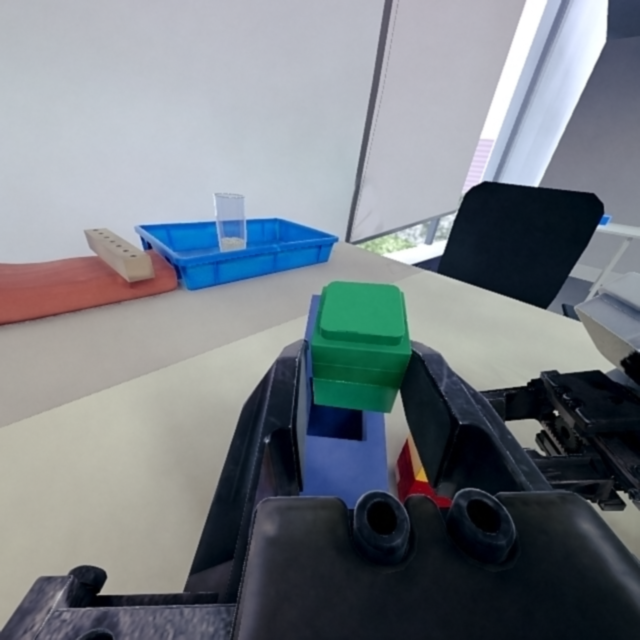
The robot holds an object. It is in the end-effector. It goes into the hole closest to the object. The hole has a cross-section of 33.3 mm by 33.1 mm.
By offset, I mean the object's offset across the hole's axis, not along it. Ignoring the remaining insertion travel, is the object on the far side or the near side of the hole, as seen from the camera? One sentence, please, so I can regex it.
It is on the far side.

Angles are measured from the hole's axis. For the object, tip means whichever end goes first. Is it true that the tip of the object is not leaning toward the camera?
No

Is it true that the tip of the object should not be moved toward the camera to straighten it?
Yes

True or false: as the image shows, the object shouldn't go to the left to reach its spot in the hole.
False

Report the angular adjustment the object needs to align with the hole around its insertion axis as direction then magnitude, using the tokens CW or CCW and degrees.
CCW 2

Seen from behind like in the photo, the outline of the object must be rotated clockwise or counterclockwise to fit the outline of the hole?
counterclockwise

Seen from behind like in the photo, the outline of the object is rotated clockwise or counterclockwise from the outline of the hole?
clockwise

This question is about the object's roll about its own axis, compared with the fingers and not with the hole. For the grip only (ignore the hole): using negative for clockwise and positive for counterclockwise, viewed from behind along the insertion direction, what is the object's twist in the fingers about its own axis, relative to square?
-9°

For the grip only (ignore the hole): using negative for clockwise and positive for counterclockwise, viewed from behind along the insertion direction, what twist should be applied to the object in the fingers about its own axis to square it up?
9°
